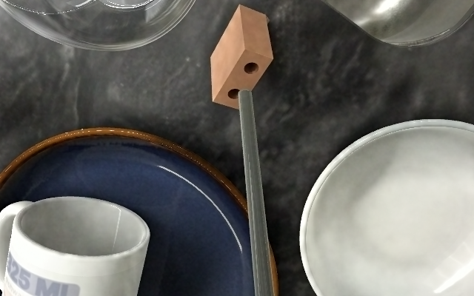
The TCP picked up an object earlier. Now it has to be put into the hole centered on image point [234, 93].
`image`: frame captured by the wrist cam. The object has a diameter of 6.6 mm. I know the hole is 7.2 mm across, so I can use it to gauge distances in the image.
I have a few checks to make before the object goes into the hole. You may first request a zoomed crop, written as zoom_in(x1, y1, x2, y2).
zoom_in(190, 40, 290, 140)
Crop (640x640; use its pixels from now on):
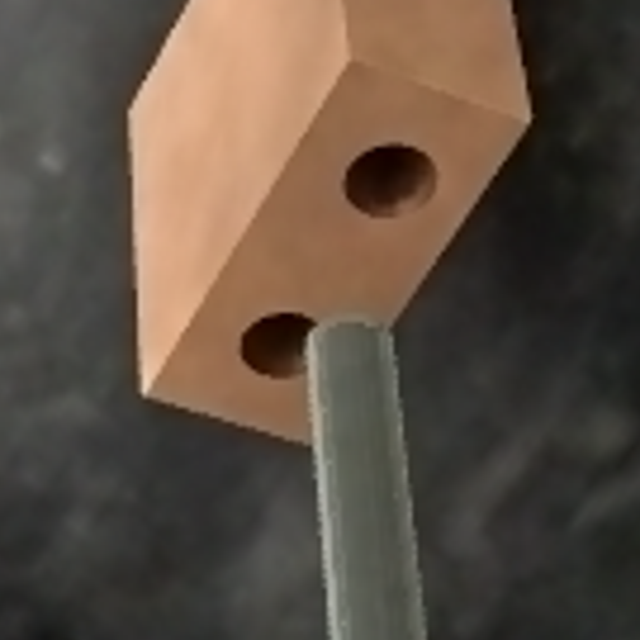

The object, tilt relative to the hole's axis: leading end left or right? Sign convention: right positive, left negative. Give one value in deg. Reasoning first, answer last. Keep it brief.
Leading end at (349, 344)
20 mm back along its center line: (368, 539)
If it were straight, that would be at (370, 538)
The difference has a component of 2.3 px left
At about 13.93 px/mm, that's 2.3 / 13.93 = 0.2 mm
Its tail end leans asin(0.2 / 20) = 1° that way, so its leading end points right
So: 1

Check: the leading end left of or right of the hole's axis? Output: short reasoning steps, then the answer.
Leading end at (349, 344), hole at (284, 346)
Gap along the axis ≈ 8.6 mm
Pushed straight in, it lands at (340, 267)
Its miss has a component of 63.8 px right
Scale that way ≈ 12.6 px/mm
Offset = 63.8 / 12.6 = 5.1 mm
So: right

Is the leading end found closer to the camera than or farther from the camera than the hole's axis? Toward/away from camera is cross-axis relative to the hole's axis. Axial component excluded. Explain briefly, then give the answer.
Leading end at (349, 344), hole at (284, 346)
Gap along the axis ≈ 8.6 mm
Pushed straight in, it lands at (340, 267)
Its miss has a component of 72.1 px closer to the camera
Scale that way ≈ 9.27 px/mm
Offset = 72.1 / 9.27 = 7.8 mm
So: closer

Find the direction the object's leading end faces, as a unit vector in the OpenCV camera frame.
[-0.06, -0.78, 0.63]

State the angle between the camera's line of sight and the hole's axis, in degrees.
44

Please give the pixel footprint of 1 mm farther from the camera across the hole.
9.0
